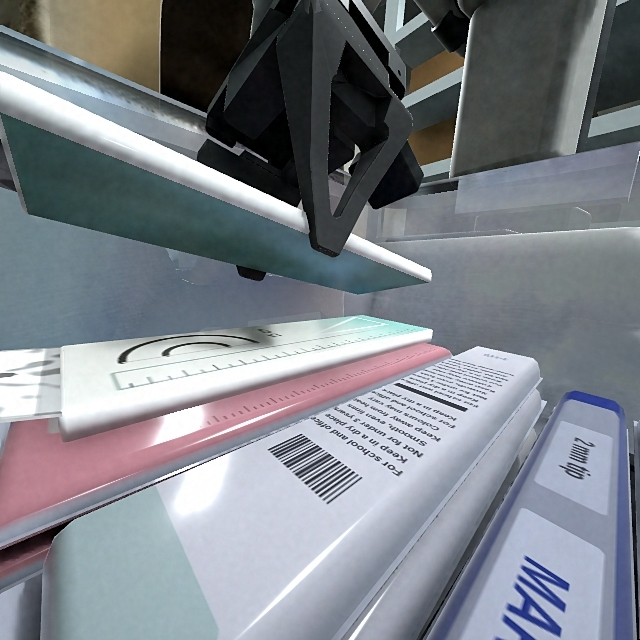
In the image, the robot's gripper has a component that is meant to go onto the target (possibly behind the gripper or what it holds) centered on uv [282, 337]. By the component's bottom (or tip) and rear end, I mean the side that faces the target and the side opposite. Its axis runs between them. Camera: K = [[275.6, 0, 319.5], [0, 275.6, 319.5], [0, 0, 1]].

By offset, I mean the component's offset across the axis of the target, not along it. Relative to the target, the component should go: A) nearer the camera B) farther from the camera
A
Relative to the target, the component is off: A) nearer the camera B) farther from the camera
B
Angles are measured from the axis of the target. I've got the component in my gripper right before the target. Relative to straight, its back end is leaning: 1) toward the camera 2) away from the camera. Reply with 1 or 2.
2
